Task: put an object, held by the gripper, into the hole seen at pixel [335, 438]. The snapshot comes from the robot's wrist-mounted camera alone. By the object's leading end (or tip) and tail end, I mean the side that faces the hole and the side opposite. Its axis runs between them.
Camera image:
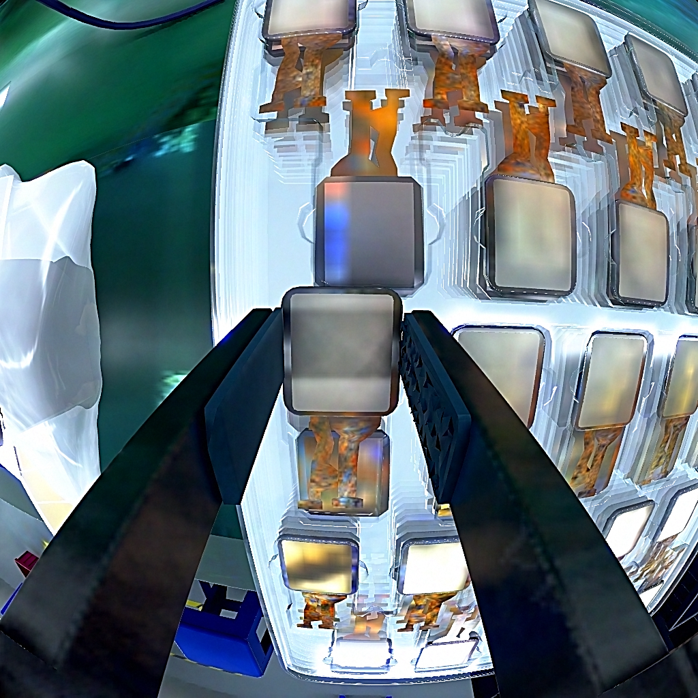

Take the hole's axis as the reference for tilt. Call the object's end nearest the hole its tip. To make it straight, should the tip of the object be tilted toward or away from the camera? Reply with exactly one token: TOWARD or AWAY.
TOWARD

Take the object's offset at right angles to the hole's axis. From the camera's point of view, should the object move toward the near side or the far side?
Toward the far side.

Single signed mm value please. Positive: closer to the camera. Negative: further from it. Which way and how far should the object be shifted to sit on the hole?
-28.8

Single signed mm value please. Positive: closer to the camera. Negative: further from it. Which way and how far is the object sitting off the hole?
28.8

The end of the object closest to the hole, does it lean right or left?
It leans left.

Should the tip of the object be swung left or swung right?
It should be swung right.

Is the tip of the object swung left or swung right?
It's swung left.
